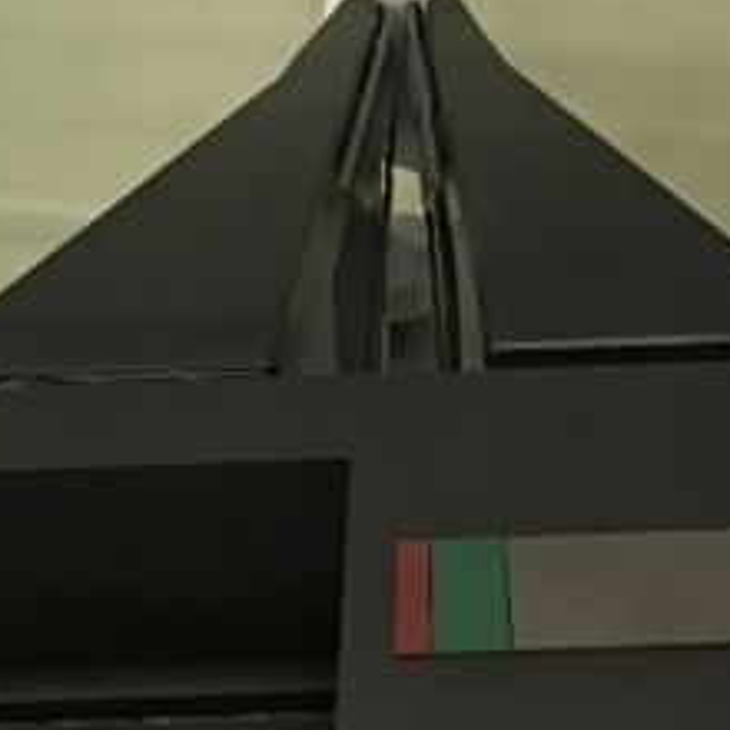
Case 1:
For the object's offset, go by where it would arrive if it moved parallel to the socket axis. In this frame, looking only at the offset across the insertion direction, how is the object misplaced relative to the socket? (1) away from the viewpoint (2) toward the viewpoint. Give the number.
1

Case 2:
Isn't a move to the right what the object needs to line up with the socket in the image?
No

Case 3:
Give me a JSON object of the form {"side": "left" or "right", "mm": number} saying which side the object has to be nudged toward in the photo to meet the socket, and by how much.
{"side": "left", "mm": 4.7}

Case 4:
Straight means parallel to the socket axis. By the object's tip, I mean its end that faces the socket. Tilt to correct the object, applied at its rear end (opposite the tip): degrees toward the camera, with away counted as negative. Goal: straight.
-13°

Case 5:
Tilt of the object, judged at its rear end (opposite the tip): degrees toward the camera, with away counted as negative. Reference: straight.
13°

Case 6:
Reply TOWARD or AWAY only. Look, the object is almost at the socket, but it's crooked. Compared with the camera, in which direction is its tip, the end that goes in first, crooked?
AWAY

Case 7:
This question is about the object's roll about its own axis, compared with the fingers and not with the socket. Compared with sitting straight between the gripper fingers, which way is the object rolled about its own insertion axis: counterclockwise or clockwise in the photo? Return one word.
clockwise

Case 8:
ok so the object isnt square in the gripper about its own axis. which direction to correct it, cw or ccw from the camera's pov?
ccw
